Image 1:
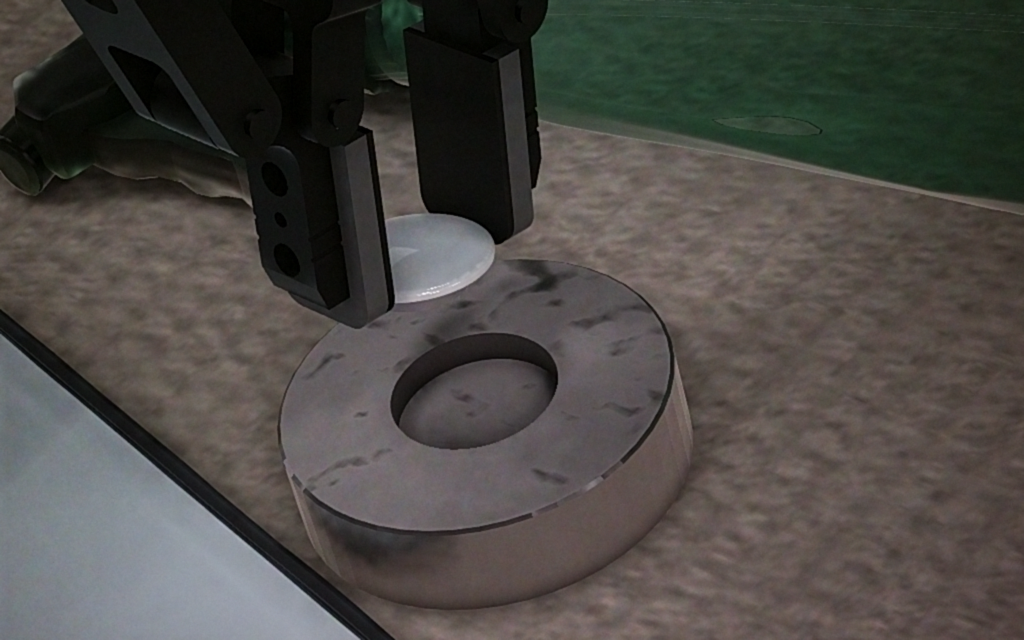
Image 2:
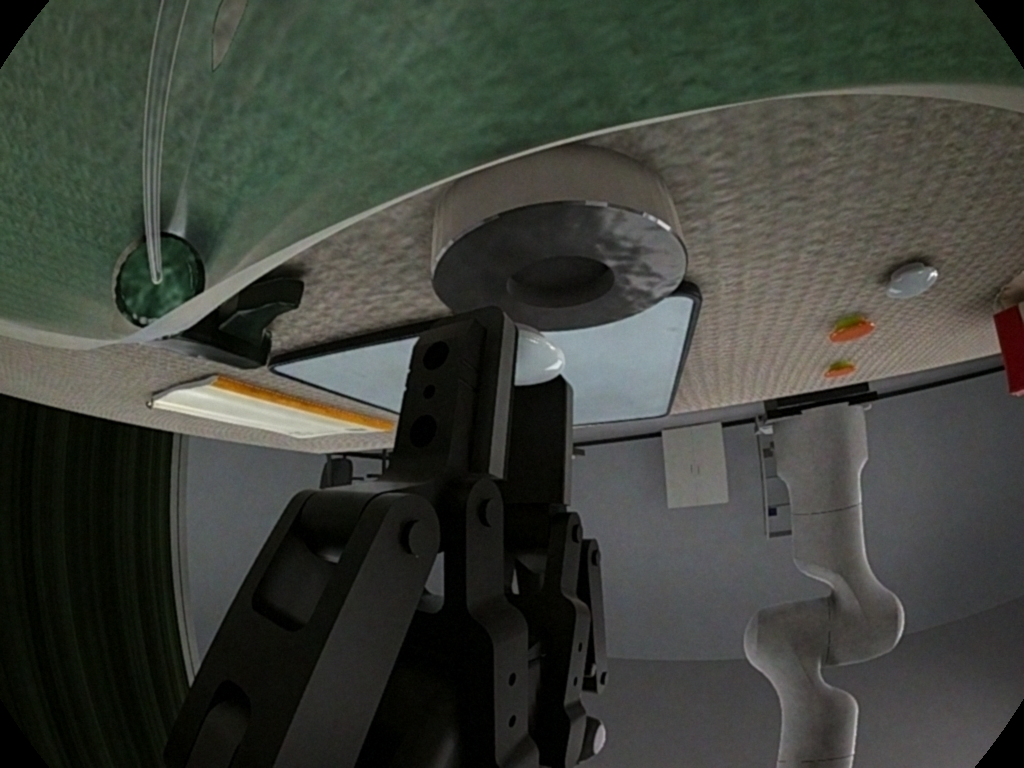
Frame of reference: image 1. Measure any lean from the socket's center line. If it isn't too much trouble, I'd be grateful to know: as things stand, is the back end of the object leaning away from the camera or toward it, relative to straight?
Away

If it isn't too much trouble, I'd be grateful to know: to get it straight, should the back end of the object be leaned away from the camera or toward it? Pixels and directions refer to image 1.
Toward

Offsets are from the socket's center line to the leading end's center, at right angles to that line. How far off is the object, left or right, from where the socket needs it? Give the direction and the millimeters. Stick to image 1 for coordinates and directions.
4.6 mm left

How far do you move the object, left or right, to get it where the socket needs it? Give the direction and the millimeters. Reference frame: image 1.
4.6 mm right

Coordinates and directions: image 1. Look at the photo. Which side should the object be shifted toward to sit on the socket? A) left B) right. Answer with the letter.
B

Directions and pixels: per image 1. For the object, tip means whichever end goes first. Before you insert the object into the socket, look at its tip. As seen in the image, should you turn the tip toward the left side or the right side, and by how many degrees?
The right side, 7 degrees

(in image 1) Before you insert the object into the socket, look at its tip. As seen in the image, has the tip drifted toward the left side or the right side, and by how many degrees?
The left side, 7 degrees

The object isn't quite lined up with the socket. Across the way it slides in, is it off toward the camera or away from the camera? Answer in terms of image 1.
away
